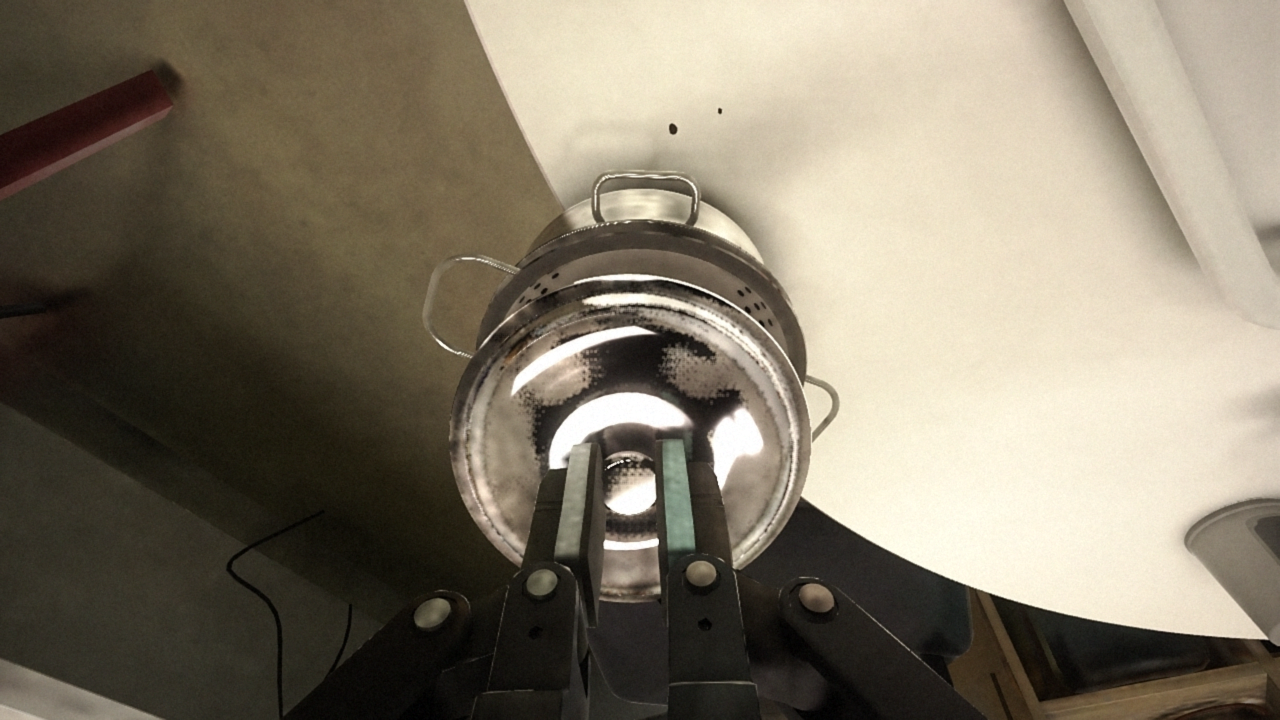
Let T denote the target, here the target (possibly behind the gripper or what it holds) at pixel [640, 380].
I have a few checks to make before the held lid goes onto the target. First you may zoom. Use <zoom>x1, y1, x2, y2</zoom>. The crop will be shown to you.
<zoom>420, 30, 970, 580</zoom>
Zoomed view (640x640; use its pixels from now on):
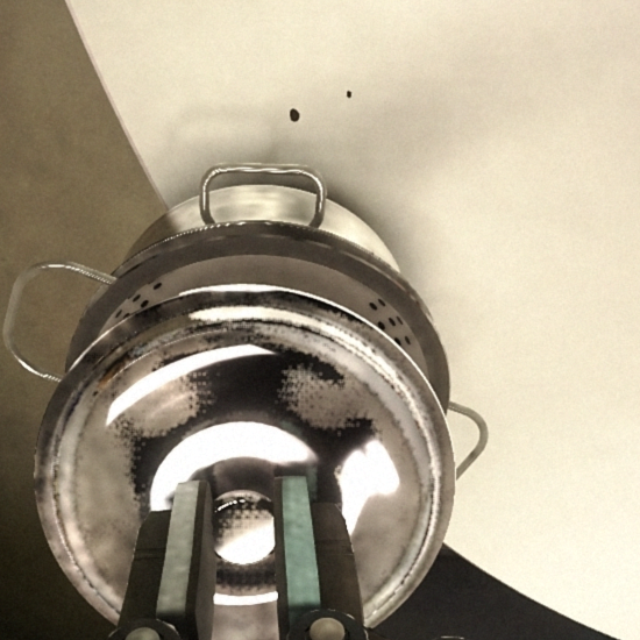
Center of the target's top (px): (256, 408)
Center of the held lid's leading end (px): (244, 491)
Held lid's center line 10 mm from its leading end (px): (243, 512)
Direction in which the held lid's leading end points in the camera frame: [0.01, -0.32, 0.95]
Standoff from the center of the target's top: 28.7 mm
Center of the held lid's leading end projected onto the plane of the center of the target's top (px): (248, 409)
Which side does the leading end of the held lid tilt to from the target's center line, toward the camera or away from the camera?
Away
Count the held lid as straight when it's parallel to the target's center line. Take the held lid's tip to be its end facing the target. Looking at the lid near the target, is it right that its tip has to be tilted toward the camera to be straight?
Yes
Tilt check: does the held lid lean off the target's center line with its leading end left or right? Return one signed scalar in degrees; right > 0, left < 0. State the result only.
-0.2
